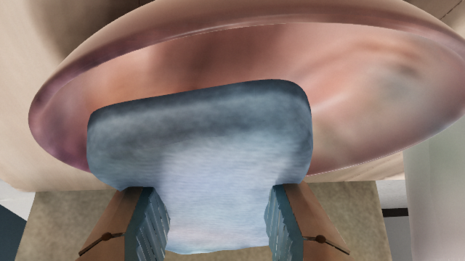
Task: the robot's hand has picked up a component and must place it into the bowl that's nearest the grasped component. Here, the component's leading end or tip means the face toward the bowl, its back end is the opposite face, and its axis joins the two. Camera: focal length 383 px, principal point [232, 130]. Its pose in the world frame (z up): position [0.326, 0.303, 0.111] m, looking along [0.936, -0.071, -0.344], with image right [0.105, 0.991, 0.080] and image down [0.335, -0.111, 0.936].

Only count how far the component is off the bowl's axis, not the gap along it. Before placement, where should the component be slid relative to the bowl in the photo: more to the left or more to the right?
It should be slid more to the right.
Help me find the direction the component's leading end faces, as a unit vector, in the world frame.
[0.21, 0.00, -0.98]
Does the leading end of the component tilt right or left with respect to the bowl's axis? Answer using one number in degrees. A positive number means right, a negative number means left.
+1
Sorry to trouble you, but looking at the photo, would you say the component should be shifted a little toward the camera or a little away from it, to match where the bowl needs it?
away
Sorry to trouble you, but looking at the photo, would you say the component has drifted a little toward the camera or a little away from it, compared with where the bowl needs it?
toward
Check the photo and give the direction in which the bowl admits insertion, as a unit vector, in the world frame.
[0.00, 0.00, -1.00]
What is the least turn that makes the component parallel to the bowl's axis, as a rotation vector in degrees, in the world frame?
[0, 12, 0]
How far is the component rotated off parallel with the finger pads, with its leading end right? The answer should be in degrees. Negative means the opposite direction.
-1
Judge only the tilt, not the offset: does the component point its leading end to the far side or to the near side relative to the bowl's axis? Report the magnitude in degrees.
Far side, 12 degrees
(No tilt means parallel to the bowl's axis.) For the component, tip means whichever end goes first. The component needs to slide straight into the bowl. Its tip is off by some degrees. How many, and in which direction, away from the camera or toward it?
12 degrees, away from the camera.
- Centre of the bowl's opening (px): [253, 142]
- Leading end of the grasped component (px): [214, 173]
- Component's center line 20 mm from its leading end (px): [216, 215]
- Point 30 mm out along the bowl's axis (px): [259, 200]
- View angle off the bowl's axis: 72 degrees
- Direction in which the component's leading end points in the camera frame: [-0.06, -0.85, 0.53]
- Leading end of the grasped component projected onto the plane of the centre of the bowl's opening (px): [211, 133]
